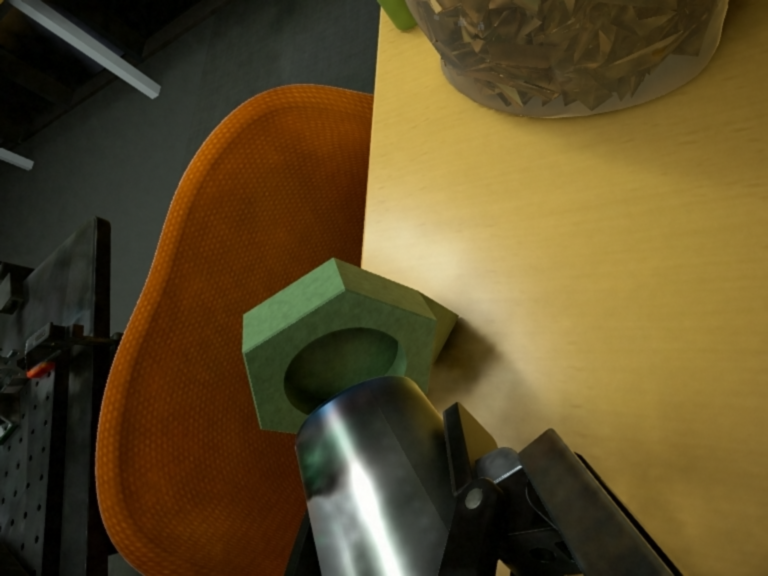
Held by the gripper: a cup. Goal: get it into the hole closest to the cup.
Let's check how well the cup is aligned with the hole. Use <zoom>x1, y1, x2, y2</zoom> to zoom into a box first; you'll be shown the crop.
<zoom>150, 146, 580, 576</zoom>
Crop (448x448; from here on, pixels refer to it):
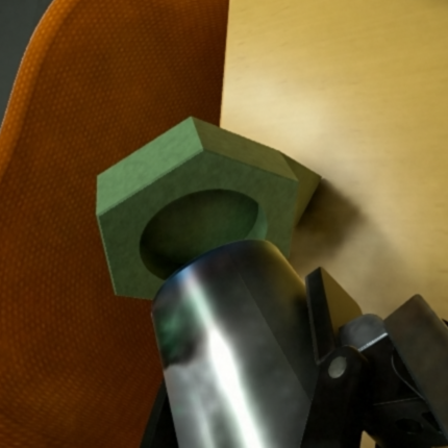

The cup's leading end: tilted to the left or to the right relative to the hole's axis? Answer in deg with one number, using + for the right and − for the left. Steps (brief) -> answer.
Leading end at (216, 280)
50 mm back along its center line: (280, 417)
If it were straight, that would be at (255, 418)
The difference has a component of 25.2 px to the right
At about 3.37 px/mm, that's 25.2 / 3.37 = 7.5 mm
Its back end leans asin(7.5 / 50) = 9° that way, so its leading end points to the left
Answer: -9

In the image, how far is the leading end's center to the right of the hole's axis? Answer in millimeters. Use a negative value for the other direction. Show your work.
Leading end at (216, 280), hole at (205, 240)
Gap along the axis ≈ 21.3 mm
Pushed straight in, it lands at (205, 240)
Its miss has a component of 0.7 px to the left
Scale that way ≈ 2.34 px/mm
Offset = 0.7 / 2.34 = 0.3 mm
Answer: -0.3

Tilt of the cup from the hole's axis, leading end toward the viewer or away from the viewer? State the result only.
toward
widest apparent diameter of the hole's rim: 131 px
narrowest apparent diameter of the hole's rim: 90 px
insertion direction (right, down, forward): [-0.28, -0.53, 0.80]
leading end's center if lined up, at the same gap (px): (217, 279)
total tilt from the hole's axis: 15 degrees
